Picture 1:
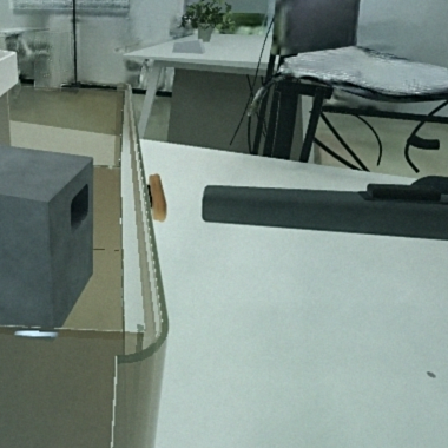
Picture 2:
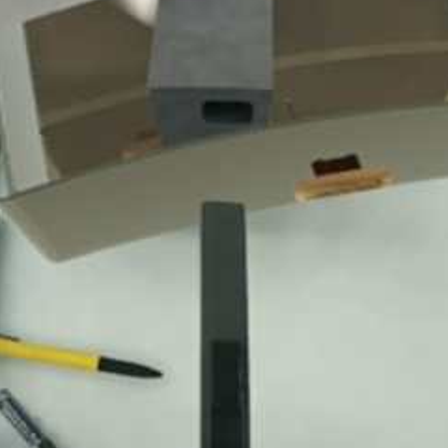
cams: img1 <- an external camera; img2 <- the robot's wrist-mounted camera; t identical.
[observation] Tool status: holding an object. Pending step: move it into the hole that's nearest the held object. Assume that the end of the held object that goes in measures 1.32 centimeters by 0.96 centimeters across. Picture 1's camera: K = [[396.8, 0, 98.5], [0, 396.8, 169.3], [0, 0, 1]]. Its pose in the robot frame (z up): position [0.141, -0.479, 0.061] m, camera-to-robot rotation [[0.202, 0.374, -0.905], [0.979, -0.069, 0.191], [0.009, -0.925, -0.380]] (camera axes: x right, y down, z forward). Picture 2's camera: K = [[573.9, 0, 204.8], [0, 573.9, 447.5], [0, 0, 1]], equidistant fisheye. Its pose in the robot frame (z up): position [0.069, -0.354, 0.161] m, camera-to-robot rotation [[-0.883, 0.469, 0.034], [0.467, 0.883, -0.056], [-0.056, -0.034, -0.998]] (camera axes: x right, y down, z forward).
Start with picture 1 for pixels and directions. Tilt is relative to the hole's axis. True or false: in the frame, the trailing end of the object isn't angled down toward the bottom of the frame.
True
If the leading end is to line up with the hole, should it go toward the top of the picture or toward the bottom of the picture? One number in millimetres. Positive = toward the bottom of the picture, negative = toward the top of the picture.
8
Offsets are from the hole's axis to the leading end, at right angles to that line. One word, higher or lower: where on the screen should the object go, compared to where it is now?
lower
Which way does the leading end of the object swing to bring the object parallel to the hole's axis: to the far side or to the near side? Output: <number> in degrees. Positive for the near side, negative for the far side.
-0.7
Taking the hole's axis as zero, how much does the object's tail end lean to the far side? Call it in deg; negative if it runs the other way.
0.7
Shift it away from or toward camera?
Away
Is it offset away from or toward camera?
Toward
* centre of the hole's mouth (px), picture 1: (80, 208)
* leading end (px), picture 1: (201, 202)
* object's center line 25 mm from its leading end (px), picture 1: (287, 207)
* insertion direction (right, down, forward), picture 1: [-0.94, -0.13, 0.30]
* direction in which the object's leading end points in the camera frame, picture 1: [-0.96, -0.04, 0.28]
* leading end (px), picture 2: (222, 206)
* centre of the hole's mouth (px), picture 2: (227, 112)
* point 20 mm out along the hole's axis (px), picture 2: (225, 160)
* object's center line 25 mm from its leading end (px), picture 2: (222, 282)
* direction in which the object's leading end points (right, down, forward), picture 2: [0.00, -0.99, 0.11]
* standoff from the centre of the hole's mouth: 42 mm
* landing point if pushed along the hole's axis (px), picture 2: (227, 96)
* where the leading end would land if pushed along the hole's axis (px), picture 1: (79, 183)
